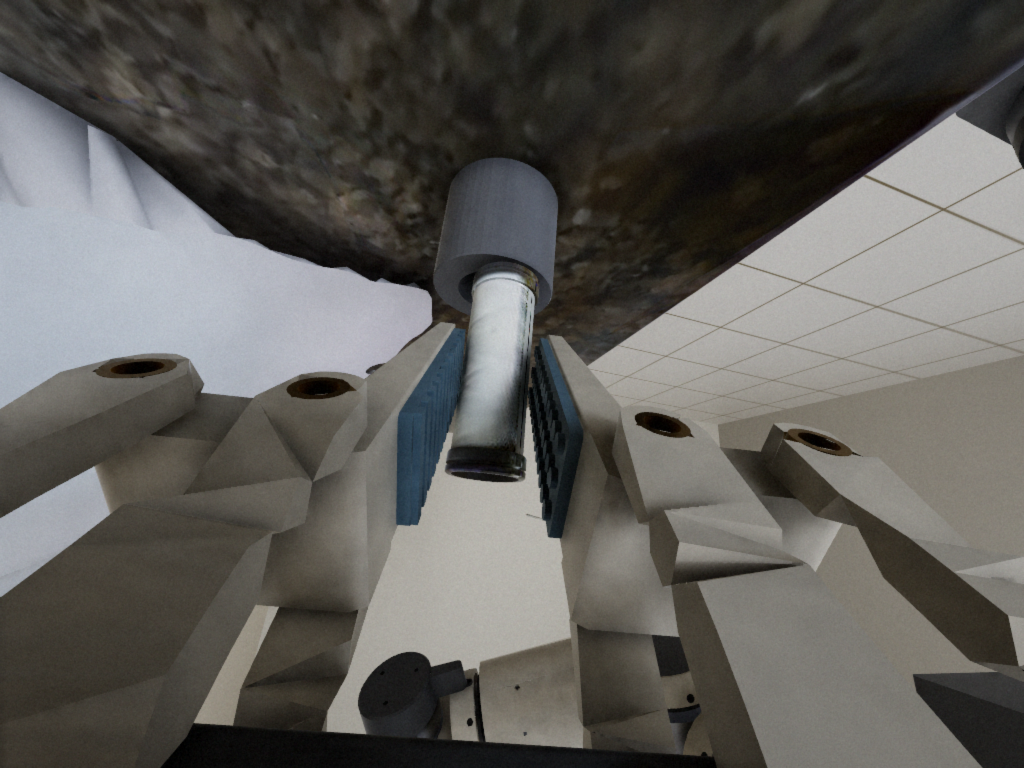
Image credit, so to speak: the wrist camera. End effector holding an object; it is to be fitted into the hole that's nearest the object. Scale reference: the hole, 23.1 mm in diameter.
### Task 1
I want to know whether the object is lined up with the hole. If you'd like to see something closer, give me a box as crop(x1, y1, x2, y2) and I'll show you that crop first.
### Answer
crop(340, 130, 750, 540)
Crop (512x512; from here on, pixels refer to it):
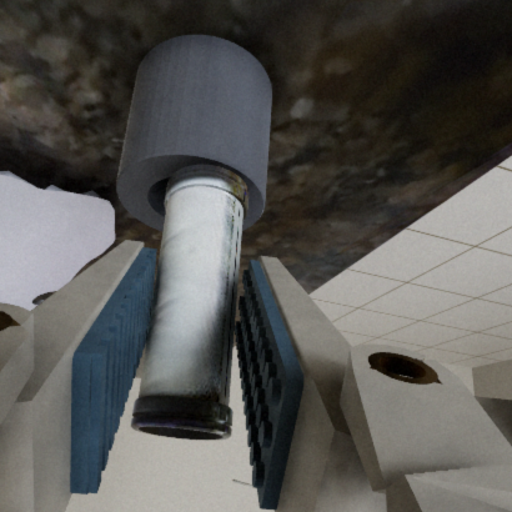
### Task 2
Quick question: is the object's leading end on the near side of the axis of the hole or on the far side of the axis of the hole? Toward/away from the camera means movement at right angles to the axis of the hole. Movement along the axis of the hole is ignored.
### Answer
near side
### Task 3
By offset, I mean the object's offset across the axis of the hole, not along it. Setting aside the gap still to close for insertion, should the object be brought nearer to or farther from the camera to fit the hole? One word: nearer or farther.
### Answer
farther
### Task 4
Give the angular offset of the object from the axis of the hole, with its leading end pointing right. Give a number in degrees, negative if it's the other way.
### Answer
-0.2
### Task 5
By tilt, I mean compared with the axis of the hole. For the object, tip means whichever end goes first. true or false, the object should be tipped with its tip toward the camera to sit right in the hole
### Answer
true
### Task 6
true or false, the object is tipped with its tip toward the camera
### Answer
false
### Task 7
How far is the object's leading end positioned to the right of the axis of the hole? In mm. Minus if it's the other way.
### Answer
4.1
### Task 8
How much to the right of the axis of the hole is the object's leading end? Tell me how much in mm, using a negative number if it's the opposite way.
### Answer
4.1
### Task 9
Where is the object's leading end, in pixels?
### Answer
(207, 190)
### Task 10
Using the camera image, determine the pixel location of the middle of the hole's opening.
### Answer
(190, 202)
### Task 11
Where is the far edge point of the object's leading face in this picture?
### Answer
(204, 214)
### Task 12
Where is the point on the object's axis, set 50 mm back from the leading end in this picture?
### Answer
(186, 391)
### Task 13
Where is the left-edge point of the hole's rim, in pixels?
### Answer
(147, 196)
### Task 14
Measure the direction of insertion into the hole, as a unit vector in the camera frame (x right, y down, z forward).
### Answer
[0.09, -0.94, 0.32]
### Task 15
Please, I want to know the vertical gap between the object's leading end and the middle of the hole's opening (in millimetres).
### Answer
2.4 mm
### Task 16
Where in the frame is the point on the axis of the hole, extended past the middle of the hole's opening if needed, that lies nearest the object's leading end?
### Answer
(189, 210)
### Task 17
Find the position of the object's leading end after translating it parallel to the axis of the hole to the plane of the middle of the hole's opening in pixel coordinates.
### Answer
(208, 182)
